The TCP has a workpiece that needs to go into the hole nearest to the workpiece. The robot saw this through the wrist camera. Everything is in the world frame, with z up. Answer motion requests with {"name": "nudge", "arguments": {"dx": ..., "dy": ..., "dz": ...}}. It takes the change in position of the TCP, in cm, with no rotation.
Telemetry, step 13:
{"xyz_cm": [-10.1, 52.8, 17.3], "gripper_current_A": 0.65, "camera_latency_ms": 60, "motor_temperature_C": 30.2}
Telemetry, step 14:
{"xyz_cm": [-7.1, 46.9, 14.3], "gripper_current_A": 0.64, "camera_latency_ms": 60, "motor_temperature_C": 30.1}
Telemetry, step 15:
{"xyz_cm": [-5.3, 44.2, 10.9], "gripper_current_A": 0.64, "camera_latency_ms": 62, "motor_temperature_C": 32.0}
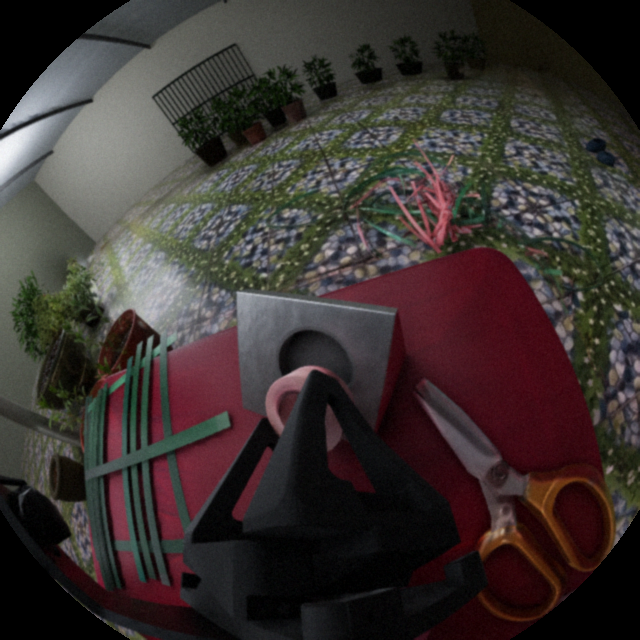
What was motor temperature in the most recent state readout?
32.0 C
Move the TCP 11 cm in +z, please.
{"name": "nudge", "arguments": {"dx": 0.0, "dy": 0.0, "dz": 11.0}}
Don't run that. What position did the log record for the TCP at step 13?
[-10.1, 52.8, 17.3]
